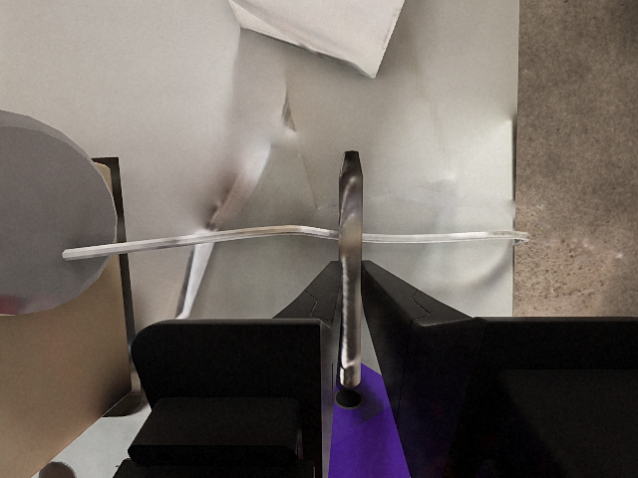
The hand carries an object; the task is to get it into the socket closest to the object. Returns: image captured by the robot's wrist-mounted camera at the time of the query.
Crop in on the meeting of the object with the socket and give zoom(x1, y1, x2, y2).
zoom(300, 300, 430, 430)
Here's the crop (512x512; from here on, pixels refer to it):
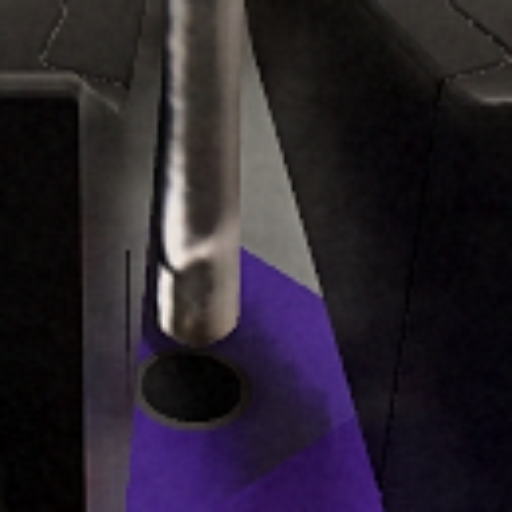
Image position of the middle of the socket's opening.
(190, 386)
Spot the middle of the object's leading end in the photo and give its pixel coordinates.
(193, 328)
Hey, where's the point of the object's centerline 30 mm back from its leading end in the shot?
(195, 78)
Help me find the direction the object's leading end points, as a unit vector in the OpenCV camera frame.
[0.01, 0.99, 0.11]
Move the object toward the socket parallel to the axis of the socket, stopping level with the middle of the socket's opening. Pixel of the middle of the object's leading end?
(194, 348)
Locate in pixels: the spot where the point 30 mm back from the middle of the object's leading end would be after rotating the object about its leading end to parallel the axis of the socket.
(189, 74)
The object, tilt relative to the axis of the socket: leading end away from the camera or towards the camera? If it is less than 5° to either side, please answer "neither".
neither
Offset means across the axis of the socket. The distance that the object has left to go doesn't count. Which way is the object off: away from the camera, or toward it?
away
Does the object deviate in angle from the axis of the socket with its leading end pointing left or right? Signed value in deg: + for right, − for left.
-1.3
